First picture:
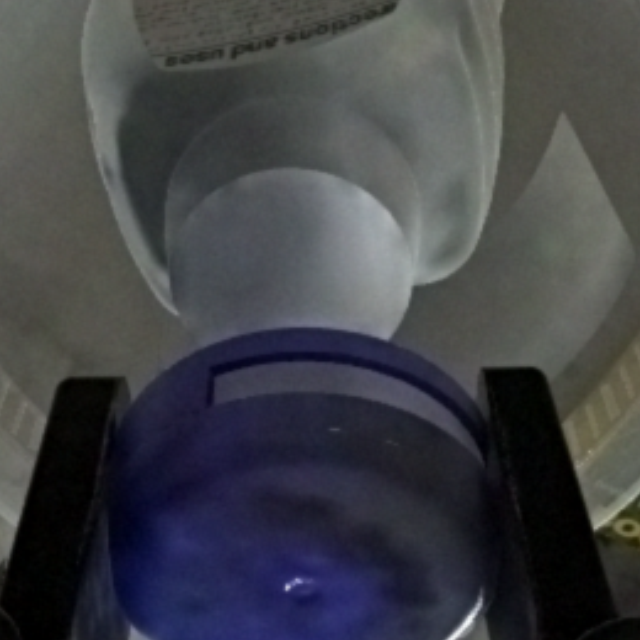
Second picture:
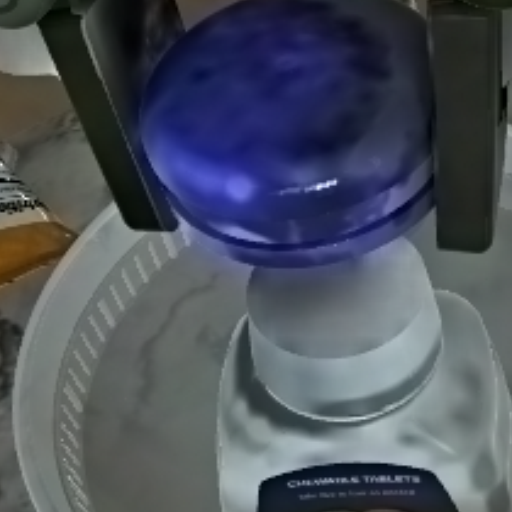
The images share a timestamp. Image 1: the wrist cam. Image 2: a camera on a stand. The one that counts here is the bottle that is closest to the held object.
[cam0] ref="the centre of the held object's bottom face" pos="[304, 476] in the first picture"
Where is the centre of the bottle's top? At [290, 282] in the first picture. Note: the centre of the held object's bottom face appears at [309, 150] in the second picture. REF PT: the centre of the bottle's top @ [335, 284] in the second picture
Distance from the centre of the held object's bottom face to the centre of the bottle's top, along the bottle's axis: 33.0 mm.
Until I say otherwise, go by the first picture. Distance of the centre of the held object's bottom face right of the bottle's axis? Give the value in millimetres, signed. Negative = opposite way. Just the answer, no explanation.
2.0
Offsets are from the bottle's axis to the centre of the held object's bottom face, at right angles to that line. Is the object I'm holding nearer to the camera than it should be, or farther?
It's farther than it should be.
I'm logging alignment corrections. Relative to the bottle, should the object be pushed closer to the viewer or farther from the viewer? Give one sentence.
It should be pushed closer to the viewer.
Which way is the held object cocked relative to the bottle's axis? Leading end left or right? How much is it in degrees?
0°
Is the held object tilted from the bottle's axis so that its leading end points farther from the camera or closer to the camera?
Closer
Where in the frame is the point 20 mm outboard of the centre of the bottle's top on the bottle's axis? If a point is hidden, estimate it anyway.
[288, 373]
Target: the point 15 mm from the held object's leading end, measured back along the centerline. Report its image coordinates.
[303, 586]
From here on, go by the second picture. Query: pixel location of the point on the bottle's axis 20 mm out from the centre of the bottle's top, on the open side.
[318, 197]
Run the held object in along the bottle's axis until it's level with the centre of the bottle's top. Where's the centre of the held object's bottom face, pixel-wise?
[340, 304]
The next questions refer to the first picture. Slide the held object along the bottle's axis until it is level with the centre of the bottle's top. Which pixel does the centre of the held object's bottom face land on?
[305, 311]
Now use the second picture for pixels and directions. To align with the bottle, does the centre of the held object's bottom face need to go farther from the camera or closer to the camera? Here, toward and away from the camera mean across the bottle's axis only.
Farther
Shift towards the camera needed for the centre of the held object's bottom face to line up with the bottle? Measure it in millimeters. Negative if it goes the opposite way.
-4.7
